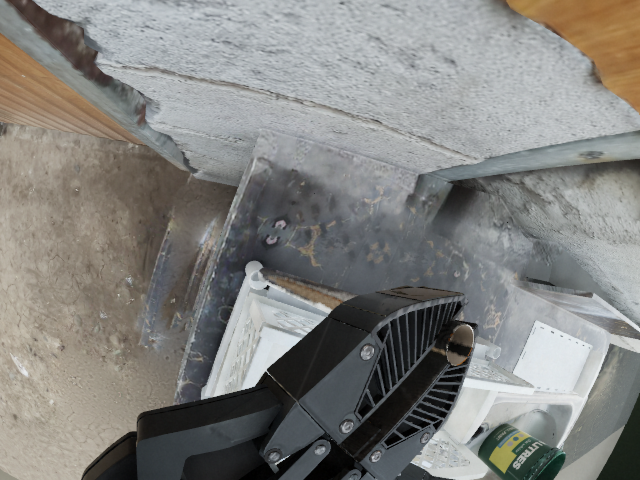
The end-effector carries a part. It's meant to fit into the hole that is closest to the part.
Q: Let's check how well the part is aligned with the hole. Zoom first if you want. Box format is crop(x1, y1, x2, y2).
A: crop(230, 240, 330, 340)
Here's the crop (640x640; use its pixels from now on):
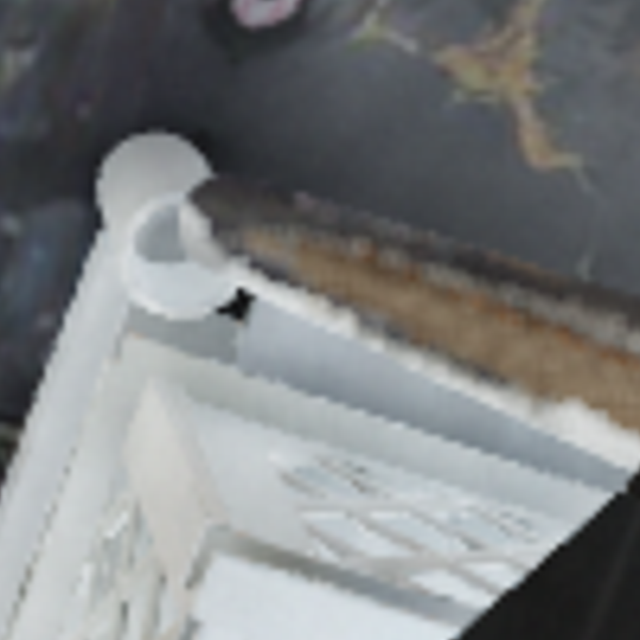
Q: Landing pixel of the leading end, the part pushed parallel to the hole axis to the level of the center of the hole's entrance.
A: (225, 218)
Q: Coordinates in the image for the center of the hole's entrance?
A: (183, 255)
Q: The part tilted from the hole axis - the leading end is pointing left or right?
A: Left
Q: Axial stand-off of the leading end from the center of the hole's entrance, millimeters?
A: Can't tell exactly from nearly end-on: probably 0 to 10 mm. A look from the side would settle it.
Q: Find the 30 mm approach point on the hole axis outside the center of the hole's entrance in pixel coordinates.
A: (204, 304)
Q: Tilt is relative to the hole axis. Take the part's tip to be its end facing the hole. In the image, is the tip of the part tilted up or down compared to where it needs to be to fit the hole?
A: down
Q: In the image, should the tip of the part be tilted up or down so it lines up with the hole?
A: up
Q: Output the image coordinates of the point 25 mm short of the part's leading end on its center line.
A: (278, 243)
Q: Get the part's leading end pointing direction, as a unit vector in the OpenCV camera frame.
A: [-0.44, -0.01, 0.90]
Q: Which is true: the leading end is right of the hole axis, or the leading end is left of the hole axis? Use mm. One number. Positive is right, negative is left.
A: 7
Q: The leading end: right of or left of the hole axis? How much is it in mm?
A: 7 mm right
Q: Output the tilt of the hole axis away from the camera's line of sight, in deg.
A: 14
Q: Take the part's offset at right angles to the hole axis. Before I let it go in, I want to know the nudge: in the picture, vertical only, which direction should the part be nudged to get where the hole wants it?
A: Down
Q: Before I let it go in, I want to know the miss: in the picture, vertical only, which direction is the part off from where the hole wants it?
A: Up
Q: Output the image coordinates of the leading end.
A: (227, 223)
